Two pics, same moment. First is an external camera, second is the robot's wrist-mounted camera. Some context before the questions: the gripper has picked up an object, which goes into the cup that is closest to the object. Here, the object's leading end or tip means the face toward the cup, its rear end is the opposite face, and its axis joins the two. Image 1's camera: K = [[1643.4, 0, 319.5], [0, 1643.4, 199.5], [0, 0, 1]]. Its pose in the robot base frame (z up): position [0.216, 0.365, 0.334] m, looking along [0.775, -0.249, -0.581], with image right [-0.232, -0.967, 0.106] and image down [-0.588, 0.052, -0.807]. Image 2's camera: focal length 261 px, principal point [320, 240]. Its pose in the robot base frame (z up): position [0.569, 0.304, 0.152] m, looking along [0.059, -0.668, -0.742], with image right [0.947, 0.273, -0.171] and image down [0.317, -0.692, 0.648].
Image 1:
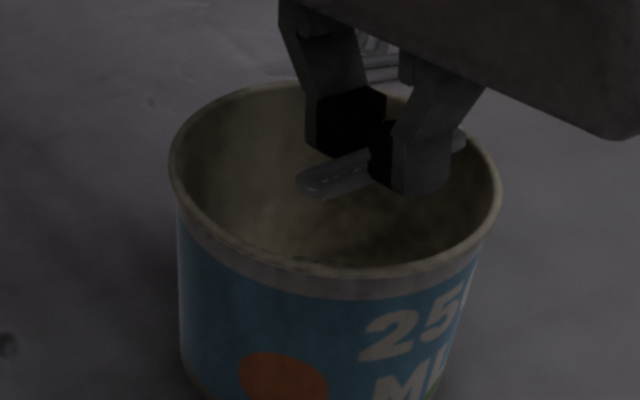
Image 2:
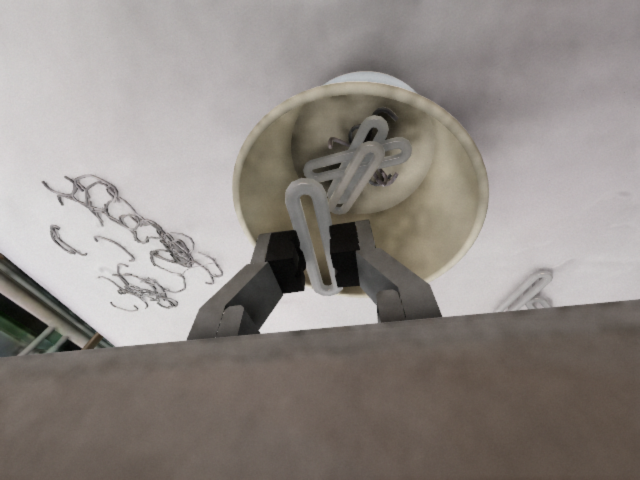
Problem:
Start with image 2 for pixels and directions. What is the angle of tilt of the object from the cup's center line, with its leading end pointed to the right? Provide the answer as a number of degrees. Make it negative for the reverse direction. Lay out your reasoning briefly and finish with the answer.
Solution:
Leading end at [318, 244]
10 mm back along its center line: [318, 262]
If it were straight, that would be at [313, 262]
The difference has a component of 4.4 px to the right
At about 2.69 px/mm, that's 4.4 / 2.69 = 1.6 mm
Its rear end leans asin(1.6 / 10) = 9° that way, so its leading end points to the left
Answer: -9
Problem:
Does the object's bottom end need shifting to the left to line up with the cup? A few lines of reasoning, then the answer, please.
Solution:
Leading end at [318, 244], cup at [349, 223]
Gap along the axis ≈ 5.9 mm
Pushed straight in, it lands at [320, 235]
Its miss has a component of 25.5 px to the left
Scale that way ≈ 2.48 px/mm
Offset = 25.5 / 2.48 = 10.3 mm
Answer: no
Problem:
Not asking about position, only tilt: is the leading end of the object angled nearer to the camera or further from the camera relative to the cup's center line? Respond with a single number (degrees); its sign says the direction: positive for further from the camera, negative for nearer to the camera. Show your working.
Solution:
If it were straight, the object would be seen about 43° from end-on
It's seen about 42° from end-on
Its rear end leans 43 - 42 = 1° nearer to the camera, so its leading end points further from the camera
Answer: +1
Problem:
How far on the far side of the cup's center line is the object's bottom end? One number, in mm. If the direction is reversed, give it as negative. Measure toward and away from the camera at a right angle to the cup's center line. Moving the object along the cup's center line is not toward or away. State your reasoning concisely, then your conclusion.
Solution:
Image 2: leading end at [318, 244], cup at [349, 223]
Image 1: leading end at [382, 166], cup at [336, 167]
Let g be the gap along the axis, d the offset away from image 2's camera, and s the offset to the right in image 2
s ≈ -10.3 mm
In image 2 it looks 10.0 mm out along the axis: 0.61 g + 0.79 d + 0.07 s = 10.0
In image 1 it looks 12.8 mm across the axis (right is positive): 0.89 d - 0.46 s = 12.8
Solving: g = 5.8 mm, d = 9.1 mm
Answer: +9.1
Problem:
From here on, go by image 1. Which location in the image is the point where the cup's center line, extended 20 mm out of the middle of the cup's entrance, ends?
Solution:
[344, 108]
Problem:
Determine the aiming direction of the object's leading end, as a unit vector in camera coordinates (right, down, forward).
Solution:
[-0.02, 0.89, 0.46]
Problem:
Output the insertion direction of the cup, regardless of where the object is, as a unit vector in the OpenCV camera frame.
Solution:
[-0.11, 0.81, 0.58]
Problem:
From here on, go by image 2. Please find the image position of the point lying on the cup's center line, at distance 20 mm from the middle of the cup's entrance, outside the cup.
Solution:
[344, 259]
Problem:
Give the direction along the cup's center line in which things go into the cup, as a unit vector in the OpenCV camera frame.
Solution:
[0.17, -0.65, 0.74]
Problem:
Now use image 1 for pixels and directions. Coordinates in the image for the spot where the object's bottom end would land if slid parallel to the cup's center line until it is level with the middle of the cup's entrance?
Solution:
[380, 183]
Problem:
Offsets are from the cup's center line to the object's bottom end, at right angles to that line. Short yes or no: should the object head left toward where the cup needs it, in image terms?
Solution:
Yes
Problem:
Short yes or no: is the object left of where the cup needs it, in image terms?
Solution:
No
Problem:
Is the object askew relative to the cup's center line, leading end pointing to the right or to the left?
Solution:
right
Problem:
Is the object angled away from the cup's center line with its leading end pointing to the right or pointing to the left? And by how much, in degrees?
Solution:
right, 6°
